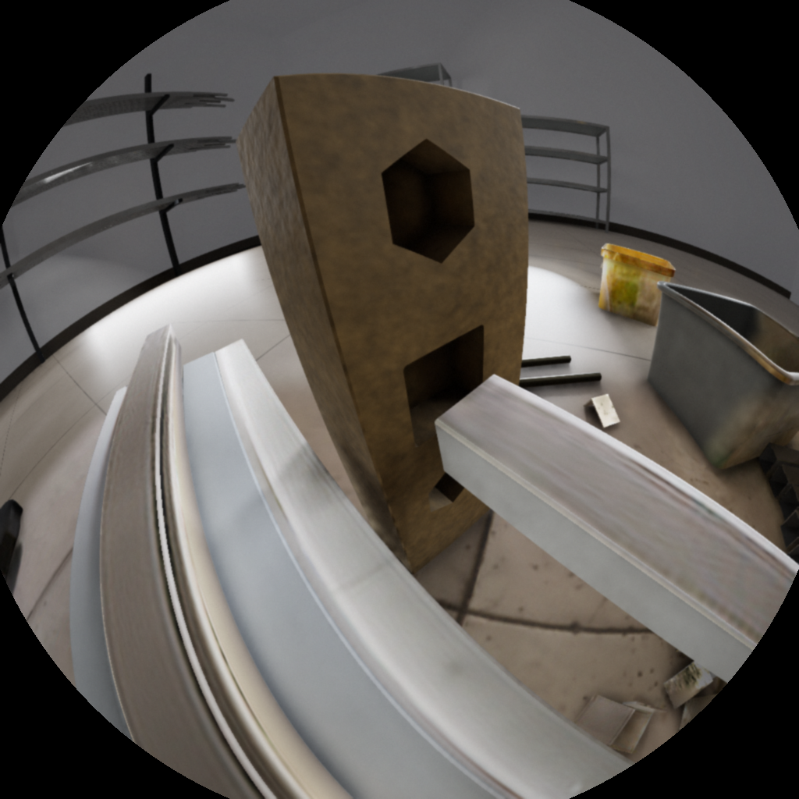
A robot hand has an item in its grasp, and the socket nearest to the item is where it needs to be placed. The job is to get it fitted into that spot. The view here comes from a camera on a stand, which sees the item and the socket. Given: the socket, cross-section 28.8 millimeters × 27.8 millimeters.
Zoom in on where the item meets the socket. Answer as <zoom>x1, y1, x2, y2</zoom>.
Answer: <zoom>290, 240, 710, 660</zoom>
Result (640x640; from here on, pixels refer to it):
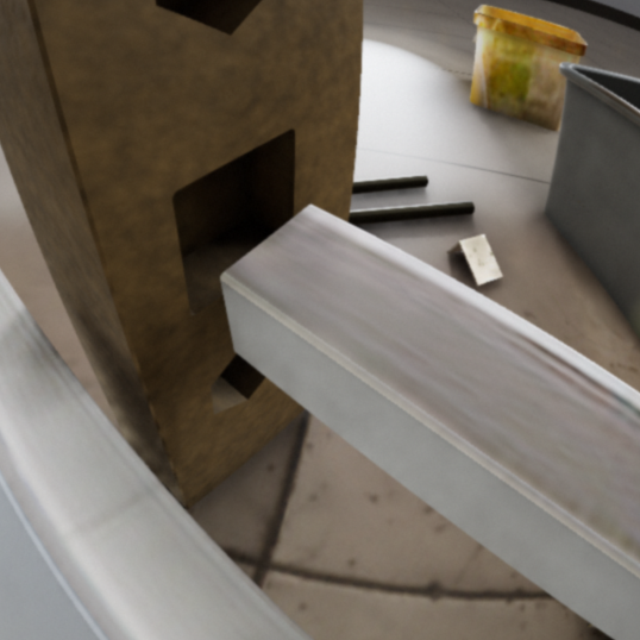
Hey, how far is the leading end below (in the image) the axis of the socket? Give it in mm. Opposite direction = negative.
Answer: 6.1
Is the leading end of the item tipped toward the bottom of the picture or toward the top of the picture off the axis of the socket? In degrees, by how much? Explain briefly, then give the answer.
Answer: Leading end at x=273, y=280
50 mm back along its center line: x=506, y=436
If it were straight, that would be at x=504, y=437
The difference has a component of 1.9 px toward the top of the picture
At about 6.76 px/mm, that's 1.9 / 6.76 = 0.3 mm
Its tail end leans asin(0.3 / 50) = 0° that way
Final answer: 0°
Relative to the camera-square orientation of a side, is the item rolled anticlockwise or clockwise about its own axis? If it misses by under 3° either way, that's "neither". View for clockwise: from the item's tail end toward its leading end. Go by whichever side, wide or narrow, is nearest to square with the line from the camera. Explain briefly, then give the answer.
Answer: Across its leading end, its midline runs from x=228, y=318 to x=312, y=246
Square to the camera, that would run from x=239, y=333 to x=306, y=227
So it's rolled about 32° clockwise
Final answer: Clockwise
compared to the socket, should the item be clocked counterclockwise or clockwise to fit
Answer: clockwise
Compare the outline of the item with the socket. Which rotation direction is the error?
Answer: Counterclockwise
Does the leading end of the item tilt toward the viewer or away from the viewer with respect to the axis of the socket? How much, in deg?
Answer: Away, 1°
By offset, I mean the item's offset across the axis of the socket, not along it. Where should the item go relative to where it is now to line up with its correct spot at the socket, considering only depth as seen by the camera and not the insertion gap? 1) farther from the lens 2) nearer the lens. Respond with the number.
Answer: 2
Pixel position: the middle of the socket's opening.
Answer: x=243, y=223
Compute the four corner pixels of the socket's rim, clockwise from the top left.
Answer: x=171, y=193, x=295, y=126, x=292, y=244, x=191, y=317
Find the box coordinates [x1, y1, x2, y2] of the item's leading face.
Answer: [219, 202, 312, 353]
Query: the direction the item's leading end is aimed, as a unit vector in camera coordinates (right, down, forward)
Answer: [-0.59, -0.42, 0.68]
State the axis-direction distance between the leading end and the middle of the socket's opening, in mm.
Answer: 6.9 mm
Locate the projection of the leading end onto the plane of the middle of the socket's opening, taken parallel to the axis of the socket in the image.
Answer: x=247, y=263
